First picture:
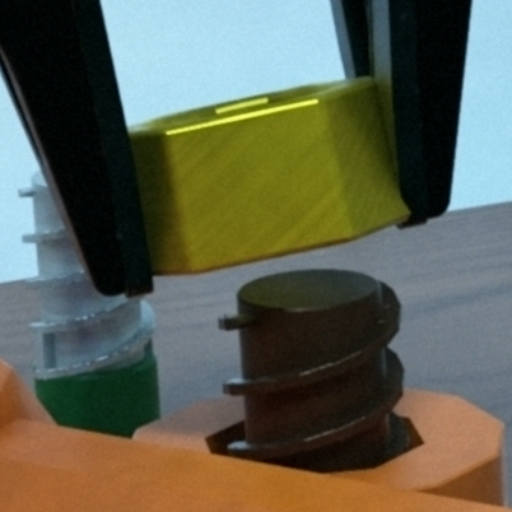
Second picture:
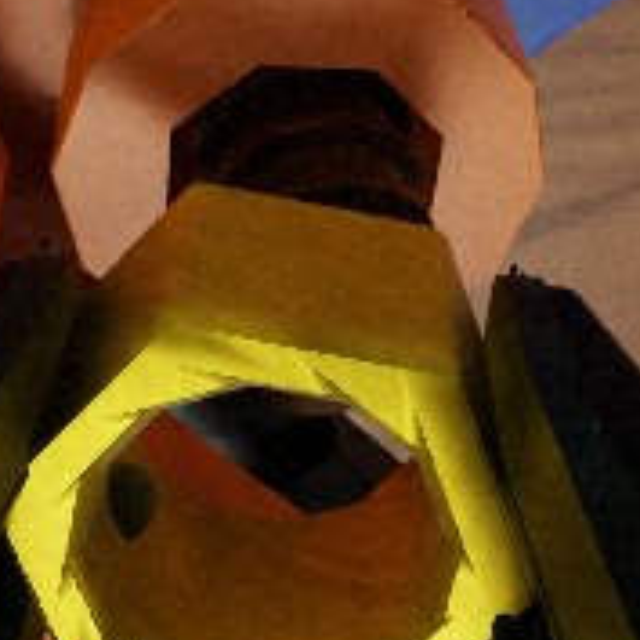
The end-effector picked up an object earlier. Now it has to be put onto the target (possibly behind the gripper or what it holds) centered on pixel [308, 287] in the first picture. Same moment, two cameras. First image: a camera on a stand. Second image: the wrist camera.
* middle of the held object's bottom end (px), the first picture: (271,247)
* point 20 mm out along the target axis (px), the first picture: (298,111)
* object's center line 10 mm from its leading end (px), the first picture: (252,158)
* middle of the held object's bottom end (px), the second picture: (278,383)
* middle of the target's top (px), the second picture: (323,343)
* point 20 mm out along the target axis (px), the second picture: (350,591)
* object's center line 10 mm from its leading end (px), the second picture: (269,482)
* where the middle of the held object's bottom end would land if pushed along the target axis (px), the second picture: (274,333)
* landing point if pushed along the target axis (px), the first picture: (273,288)

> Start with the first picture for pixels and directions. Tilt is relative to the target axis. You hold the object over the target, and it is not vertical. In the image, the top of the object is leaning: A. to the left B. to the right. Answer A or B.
A

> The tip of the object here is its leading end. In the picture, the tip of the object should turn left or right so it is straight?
left

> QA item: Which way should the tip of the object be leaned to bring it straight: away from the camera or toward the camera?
The tip should be leaned 10° away from the camera.

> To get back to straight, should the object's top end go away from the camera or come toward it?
Toward
